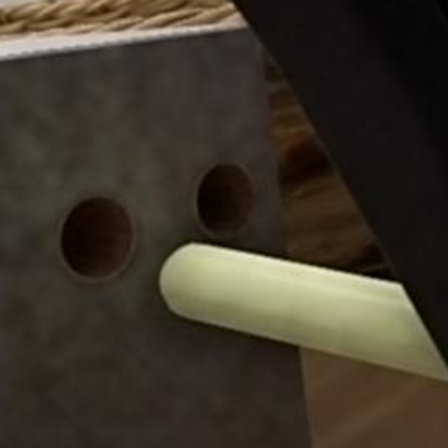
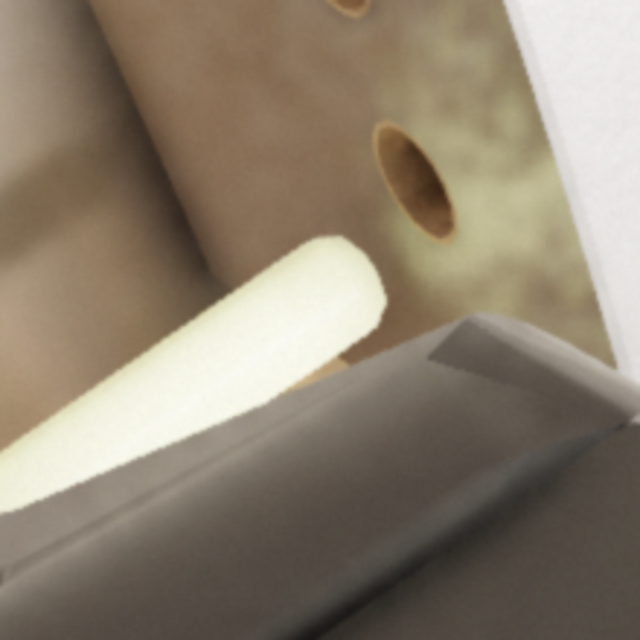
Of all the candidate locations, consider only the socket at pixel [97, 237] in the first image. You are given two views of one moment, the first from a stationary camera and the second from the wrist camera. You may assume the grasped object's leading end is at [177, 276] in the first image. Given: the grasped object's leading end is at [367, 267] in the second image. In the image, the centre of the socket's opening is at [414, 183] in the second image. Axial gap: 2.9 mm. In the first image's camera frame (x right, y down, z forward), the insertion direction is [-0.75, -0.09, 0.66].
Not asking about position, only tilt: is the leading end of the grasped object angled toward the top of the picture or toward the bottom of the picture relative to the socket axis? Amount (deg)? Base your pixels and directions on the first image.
Up, 1°
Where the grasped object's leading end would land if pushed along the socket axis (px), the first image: [160, 273]
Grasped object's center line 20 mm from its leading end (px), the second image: [120, 434]
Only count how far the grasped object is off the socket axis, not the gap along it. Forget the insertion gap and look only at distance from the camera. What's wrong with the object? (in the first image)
Too far from the camera.
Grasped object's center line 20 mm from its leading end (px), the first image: [332, 311]
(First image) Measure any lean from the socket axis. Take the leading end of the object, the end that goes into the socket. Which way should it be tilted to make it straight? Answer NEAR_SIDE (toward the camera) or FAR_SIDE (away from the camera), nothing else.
FAR_SIDE
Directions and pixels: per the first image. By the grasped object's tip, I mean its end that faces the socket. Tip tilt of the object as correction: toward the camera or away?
As correction, the tip should be tilted 6° away from the camera.
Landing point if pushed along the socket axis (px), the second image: [402, 246]
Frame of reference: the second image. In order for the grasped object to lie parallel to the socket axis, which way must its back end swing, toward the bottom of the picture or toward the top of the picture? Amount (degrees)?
Up, 3°
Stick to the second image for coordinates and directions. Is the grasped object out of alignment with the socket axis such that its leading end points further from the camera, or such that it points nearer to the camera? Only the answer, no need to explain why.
Nearer
